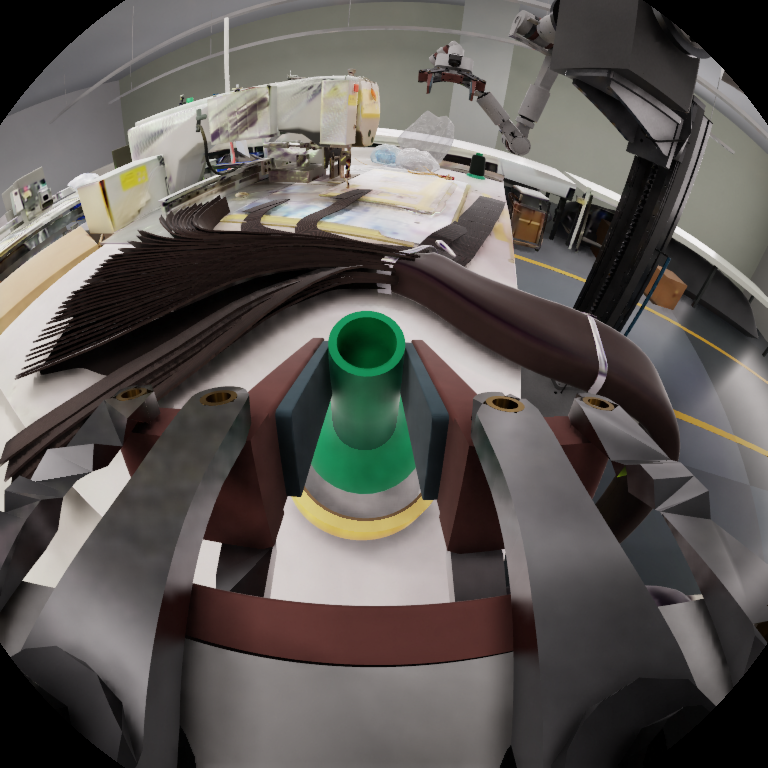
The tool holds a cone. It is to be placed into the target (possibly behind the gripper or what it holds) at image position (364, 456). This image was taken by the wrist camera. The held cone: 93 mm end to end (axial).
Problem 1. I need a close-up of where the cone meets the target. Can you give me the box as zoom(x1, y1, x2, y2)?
zoom(150, 210, 540, 600)
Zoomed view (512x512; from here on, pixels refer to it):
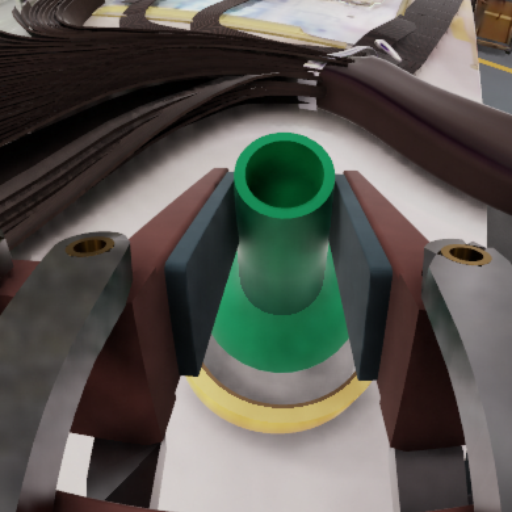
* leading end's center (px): [281, 291]
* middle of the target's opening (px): [281, 323]
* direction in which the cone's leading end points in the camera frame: [-0.07, 0.41, 0.91]
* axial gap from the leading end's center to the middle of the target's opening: 15.9 mm
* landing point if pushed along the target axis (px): [280, 310]
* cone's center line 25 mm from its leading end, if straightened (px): [283, 256]
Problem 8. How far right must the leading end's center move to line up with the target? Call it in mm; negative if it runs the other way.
0.6
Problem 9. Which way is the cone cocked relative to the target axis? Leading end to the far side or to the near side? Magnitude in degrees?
17° to the far side
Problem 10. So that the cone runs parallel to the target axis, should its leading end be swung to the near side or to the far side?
near side
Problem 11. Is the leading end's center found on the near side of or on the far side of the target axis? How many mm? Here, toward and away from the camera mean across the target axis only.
6.5 mm to the far side
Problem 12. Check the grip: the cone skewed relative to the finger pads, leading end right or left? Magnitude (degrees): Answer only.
1° left
